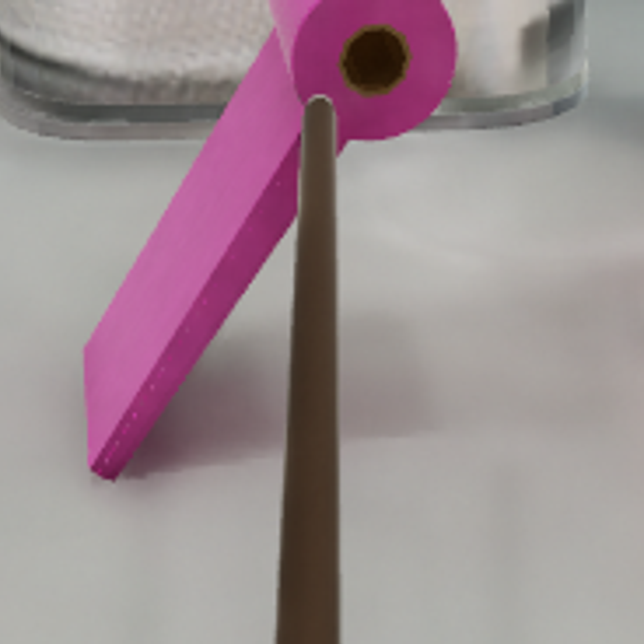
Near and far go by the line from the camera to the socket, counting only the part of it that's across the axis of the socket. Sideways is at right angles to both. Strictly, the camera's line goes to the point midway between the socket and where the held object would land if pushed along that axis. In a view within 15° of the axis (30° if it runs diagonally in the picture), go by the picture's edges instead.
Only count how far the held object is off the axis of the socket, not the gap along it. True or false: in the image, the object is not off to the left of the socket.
False
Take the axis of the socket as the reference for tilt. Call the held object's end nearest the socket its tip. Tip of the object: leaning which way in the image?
Right
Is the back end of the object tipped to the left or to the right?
left
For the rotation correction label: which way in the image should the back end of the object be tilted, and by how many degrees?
Right, 10.3°
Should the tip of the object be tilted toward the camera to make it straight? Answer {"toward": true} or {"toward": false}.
{"toward": false}
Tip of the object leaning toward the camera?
Yes
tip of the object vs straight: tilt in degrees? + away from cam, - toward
-6.3°
